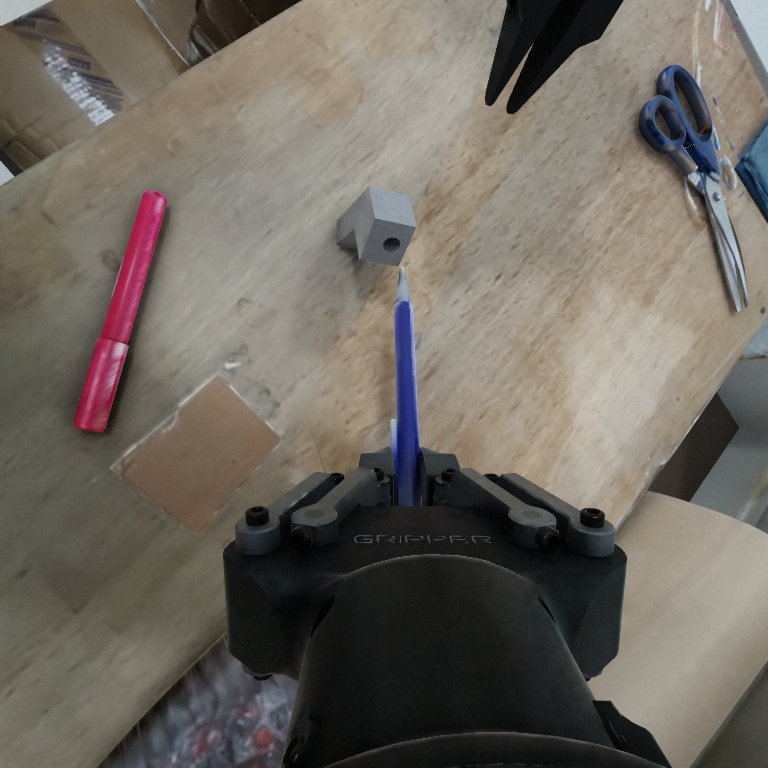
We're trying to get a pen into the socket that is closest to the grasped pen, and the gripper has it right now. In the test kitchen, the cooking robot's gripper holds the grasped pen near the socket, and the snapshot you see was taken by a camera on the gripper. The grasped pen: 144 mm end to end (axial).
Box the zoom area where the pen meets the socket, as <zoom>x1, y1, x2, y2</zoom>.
<zoom>350, 190, 470, 310</zoom>
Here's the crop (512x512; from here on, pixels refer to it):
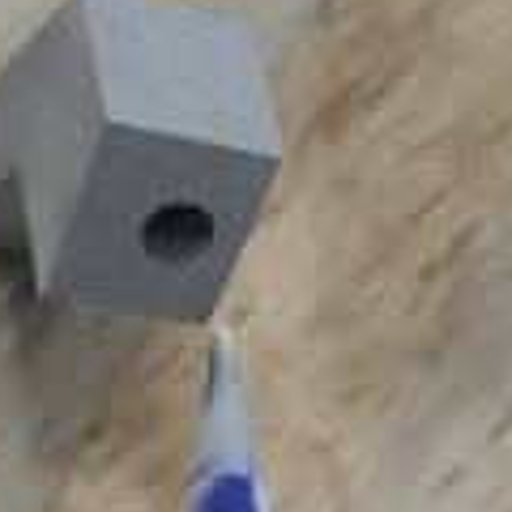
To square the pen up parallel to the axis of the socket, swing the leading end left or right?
Left
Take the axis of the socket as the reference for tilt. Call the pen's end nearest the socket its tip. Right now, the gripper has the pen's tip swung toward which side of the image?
Right
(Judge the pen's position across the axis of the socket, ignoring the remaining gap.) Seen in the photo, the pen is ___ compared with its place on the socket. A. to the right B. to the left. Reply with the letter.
A
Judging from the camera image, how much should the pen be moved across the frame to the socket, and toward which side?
2.7 mm toward the left
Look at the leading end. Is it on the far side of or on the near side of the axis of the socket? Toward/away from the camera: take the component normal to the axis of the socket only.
Near side
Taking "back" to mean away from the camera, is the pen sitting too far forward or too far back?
too far forward
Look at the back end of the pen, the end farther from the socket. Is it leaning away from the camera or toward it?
Away
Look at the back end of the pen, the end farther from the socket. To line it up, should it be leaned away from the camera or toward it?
Toward it
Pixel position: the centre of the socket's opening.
x=177, y=233
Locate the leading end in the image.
x=222, y=331
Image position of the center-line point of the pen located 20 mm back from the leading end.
x=227, y=469
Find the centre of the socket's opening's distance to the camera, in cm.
29.3 cm
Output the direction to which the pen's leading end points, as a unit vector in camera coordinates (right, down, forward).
[-0.01, -0.91, 0.42]
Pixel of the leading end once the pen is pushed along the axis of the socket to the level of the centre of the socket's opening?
x=192, y=199
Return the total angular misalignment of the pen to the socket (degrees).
13.0°
